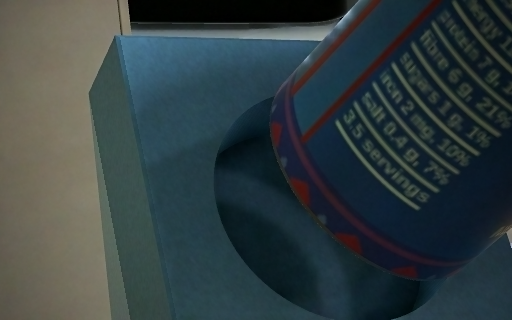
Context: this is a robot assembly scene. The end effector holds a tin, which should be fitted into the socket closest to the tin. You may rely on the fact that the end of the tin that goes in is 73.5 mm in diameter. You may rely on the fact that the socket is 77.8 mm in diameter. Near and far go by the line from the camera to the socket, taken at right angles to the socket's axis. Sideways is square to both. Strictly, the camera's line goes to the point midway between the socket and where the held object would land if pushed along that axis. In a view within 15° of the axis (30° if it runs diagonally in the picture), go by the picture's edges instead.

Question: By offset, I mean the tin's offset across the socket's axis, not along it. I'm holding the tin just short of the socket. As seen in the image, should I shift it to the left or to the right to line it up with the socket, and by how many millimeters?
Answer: To the left, 2.9 mm
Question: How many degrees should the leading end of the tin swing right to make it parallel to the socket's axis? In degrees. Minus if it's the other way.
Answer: +6
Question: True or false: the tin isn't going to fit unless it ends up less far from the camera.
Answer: True
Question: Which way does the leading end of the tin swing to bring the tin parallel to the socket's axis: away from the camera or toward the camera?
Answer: Away
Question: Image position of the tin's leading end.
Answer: [374, 173]
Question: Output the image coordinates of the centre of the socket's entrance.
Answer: [338, 202]
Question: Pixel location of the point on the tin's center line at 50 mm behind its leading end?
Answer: [486, 65]
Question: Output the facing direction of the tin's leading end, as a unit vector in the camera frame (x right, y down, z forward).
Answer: [-0.55, 0.58, 0.61]
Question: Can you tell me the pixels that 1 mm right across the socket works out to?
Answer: 3.4
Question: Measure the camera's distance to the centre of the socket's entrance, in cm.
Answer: 42.1 cm
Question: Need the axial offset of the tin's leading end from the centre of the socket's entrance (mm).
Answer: 17.5 mm
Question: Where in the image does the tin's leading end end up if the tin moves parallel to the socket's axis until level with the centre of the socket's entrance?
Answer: [350, 203]
